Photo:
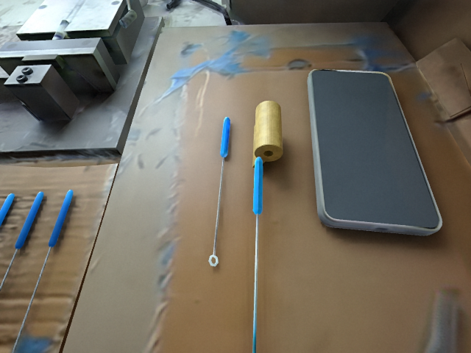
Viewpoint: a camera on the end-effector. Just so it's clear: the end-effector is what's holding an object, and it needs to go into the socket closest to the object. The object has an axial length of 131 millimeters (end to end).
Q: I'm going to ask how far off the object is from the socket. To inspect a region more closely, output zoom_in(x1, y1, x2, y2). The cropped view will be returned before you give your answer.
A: zoom_in(200, 120, 300, 220)
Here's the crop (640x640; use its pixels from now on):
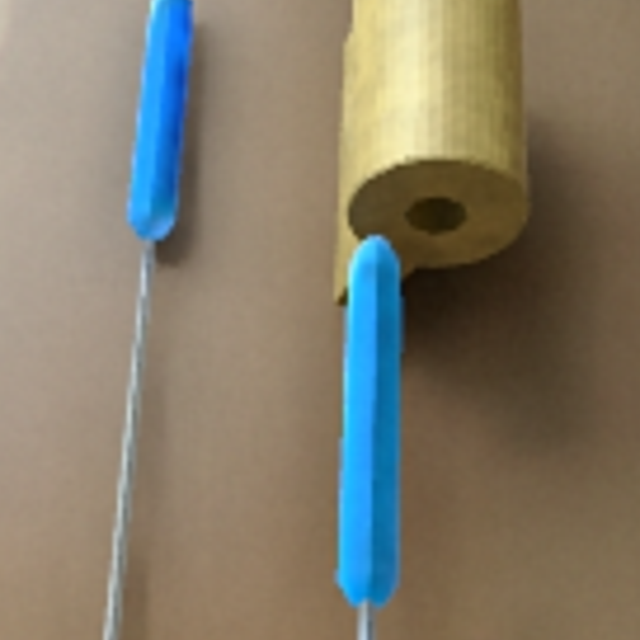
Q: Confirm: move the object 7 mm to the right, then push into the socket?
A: Not yet. Tilt the object's back end 3.7° away from the viewer, pivoting on its leading end. Then make that move, and guide it straight in.
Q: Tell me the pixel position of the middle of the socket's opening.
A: (436, 215)
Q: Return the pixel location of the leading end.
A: (375, 244)
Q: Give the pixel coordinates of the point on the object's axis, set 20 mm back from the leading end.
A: (372, 389)
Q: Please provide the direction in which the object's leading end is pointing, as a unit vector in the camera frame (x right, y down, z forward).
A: [0.08, -0.82, 0.57]
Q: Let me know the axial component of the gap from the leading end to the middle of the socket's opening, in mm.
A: 4
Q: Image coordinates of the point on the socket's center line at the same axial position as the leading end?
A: (436, 246)
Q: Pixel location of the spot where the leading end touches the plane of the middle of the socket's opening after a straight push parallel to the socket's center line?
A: (376, 213)
